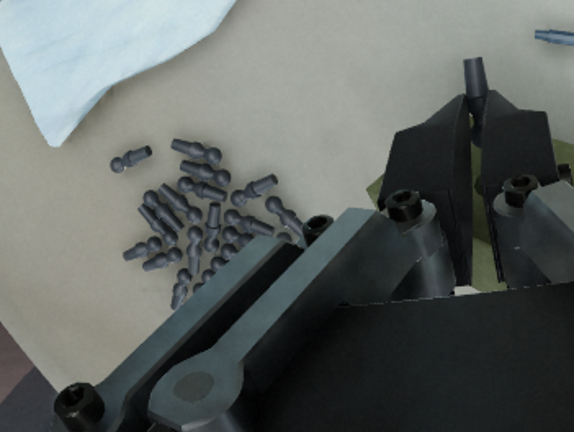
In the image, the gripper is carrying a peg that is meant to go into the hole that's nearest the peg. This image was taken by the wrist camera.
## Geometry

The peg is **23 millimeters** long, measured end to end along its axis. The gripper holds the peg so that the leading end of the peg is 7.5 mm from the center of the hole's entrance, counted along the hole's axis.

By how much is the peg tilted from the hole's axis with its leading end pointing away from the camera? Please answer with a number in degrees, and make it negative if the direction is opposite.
-22

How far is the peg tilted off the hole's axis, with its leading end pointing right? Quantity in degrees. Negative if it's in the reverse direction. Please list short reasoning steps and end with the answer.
Leading end at (486, 148)
20 mm back along its center line: (474, 70)
If it were straight, that would be at (460, 83)
The difference has a component of 17.4 px right
At about 4.16 px/mm, that's 17.4 / 4.16 = 4.2 mm
Its back end leans asin(4.2 / 20) = 12° that way, so its leading end points left
Answer: -12

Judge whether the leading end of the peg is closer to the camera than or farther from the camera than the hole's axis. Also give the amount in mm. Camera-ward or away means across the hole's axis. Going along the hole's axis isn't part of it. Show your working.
Leading end at (486, 148), hole at (499, 179)
Gap along the axis ≈ 7.5 mm
Pushed straight in, it lands at (494, 171)
Its miss has a component of 9.7 px farther from the camera
Scale that way ≈ 2.35 px/mm
Offset = 9.7 / 2.35 = 4.1 mm
Answer: Farther, 4.1 mm

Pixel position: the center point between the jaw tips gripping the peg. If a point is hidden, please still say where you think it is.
(479, 99)

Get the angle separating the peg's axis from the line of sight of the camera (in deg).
78°
